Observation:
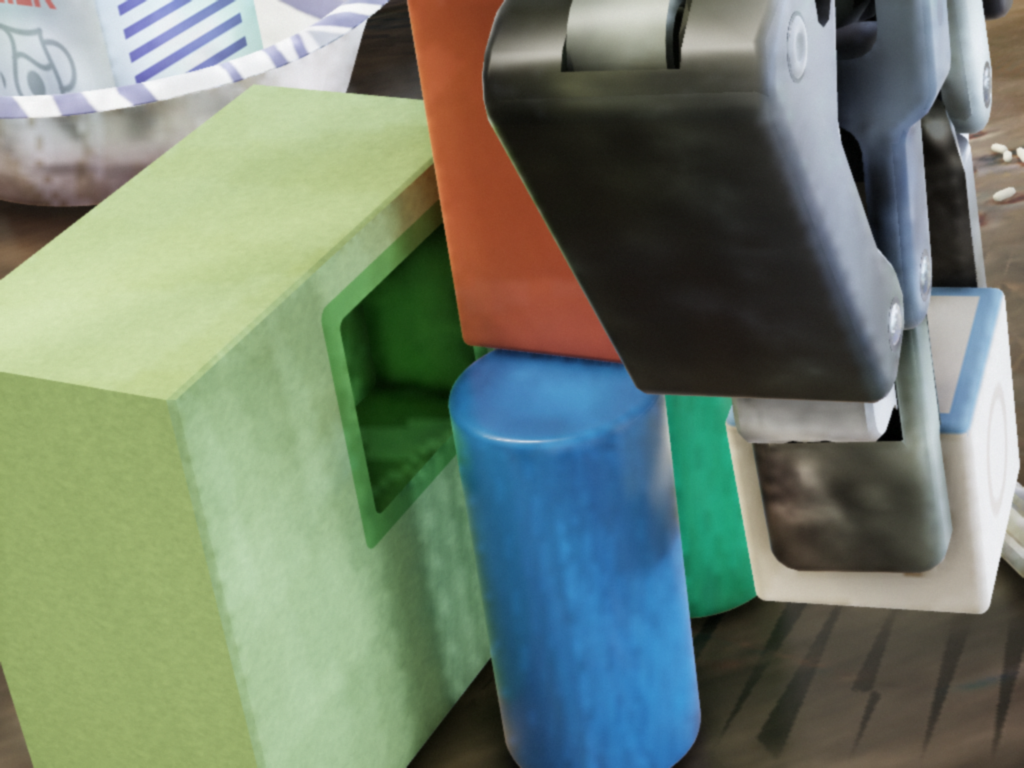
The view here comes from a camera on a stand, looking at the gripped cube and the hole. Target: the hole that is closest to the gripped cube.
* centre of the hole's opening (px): (414, 364)
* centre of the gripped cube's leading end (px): (765, 441)
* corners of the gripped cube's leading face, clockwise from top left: (774, 281), (802, 458), (754, 604), (721, 421)
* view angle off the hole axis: 61°
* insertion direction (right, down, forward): [-0.88, -0.14, 0.45]
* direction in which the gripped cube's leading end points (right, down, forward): [-0.93, -0.03, 0.36]
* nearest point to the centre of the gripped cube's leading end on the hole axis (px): (755, 416)
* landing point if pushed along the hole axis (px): (427, 387)
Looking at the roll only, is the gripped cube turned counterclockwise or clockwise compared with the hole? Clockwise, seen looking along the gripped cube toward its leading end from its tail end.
counterclockwise
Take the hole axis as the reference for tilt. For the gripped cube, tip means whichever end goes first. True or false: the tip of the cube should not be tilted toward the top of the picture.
False
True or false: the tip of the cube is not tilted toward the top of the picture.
True
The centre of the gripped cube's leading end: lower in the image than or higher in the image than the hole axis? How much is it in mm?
lower, 3.0 mm
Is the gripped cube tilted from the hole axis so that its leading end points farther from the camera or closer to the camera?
closer
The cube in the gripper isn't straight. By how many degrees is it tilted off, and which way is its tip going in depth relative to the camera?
6°, tip toward the camera
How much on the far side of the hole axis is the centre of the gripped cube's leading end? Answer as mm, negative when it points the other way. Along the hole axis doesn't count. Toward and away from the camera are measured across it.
4.8
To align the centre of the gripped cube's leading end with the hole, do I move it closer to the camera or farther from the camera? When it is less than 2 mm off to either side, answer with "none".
closer
